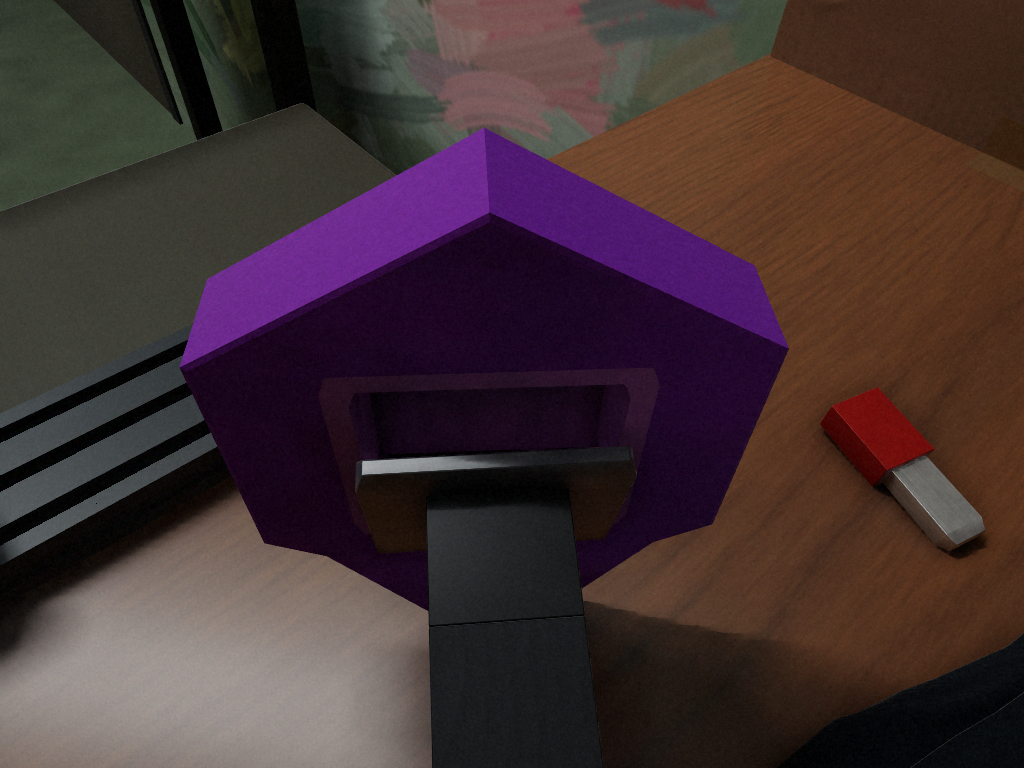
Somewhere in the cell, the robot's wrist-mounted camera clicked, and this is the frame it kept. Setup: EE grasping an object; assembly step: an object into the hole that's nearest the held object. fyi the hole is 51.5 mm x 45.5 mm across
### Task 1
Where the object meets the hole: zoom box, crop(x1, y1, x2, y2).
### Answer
crop(220, 268, 720, 768)
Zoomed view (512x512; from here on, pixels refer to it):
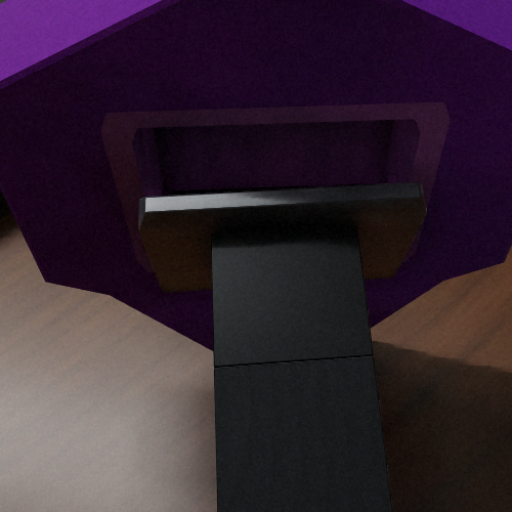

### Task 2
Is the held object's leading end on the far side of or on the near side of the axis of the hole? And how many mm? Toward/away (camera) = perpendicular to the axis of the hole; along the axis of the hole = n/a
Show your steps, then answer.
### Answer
Leading end at [280, 227], hole at [277, 198]
Gap along the axis ≈ 4.3 mm
Pushed straight in, it lands at [279, 209]
Its miss has a component of 11.3 px to the far side
Scale that way ≈ 2.85 px/mm
Offset = 11.3 / 2.85 = 4.0 mm
Final answer: 4.0 mm to the far side

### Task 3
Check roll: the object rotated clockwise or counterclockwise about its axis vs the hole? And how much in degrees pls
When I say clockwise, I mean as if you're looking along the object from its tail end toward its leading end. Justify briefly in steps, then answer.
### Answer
Across its leading end, its midline runs from [151, 235] to [405, 220]
Matched to the hole, that would run from [152, 236] to [405, 219]
So it's rolled about 1° clockwise
Final answer: 1° clockwise

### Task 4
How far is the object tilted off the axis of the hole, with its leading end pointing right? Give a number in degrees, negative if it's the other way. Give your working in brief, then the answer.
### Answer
Leading end at [280, 227]
30 mm back along its center line: [291, 386]
If it were straight, that would be at [287, 376]
The difference has a component of 3.8 px right
At about 5.73 px/mm, that's 3.8 / 5.73 = 0.7 mm
Its tail end leans asin(0.7 / 30) = 1° that way, so its leading end points left
Final answer: -1

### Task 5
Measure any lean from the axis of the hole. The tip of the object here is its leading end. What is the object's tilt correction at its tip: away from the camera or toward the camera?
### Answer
The tip needs 11° away from the camera.

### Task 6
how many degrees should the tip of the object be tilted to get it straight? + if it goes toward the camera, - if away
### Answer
-11°

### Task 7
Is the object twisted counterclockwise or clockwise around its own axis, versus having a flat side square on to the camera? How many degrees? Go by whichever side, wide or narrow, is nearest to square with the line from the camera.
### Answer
3° clockwise

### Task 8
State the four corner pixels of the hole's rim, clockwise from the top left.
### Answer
[128, 128], [423, 118], [394, 252], [160, 262]

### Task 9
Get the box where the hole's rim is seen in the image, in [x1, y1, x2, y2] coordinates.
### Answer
[128, 118, 423, 262]

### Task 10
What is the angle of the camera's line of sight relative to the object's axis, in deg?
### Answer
69

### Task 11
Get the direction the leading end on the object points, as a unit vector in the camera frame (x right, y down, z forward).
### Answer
[-0.08, -0.87, 0.49]
